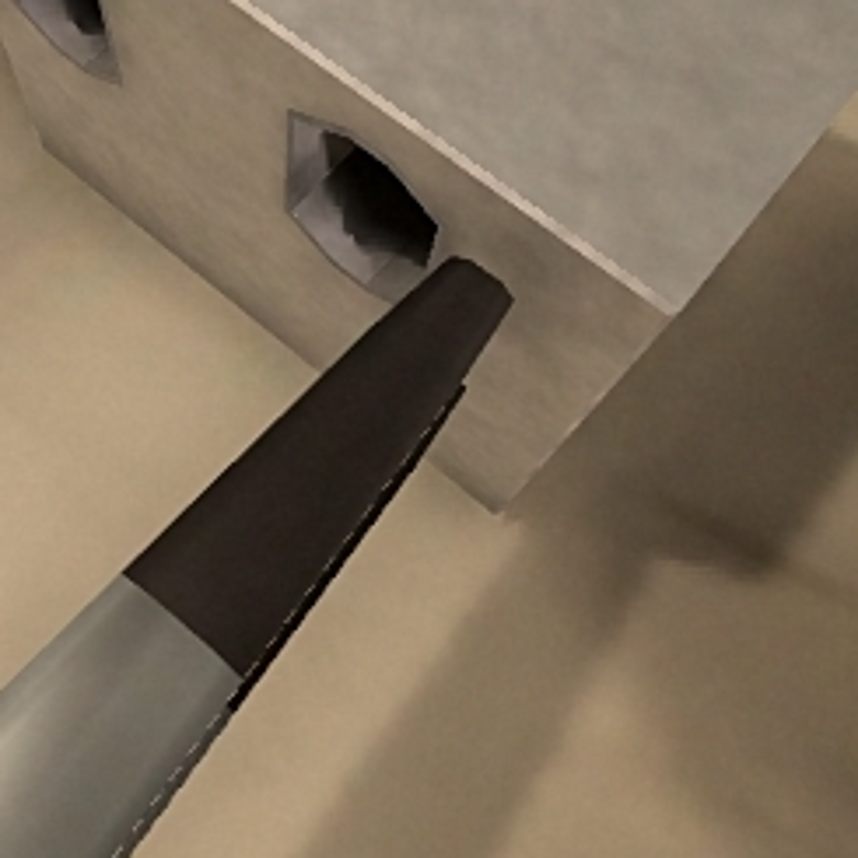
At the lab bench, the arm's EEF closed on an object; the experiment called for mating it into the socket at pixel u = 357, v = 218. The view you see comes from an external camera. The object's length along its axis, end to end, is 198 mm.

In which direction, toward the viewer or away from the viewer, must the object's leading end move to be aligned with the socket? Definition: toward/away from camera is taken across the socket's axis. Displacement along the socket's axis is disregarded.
Away
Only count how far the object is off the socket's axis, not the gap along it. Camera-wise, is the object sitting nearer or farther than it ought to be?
nearer
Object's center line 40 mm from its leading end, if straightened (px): (63, 776)
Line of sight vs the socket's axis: 65.6°
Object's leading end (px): (458, 329)
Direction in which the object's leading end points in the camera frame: [0.63, -0.66, 0.41]
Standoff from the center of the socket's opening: 4 mm
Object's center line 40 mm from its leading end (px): (63, 785)
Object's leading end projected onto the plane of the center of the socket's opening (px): (491, 291)
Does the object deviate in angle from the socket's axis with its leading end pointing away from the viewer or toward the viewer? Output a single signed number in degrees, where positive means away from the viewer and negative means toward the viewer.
7.9
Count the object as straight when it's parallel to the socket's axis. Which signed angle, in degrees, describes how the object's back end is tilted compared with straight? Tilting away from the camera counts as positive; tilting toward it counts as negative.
-7.9°
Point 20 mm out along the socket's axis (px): (187, 396)
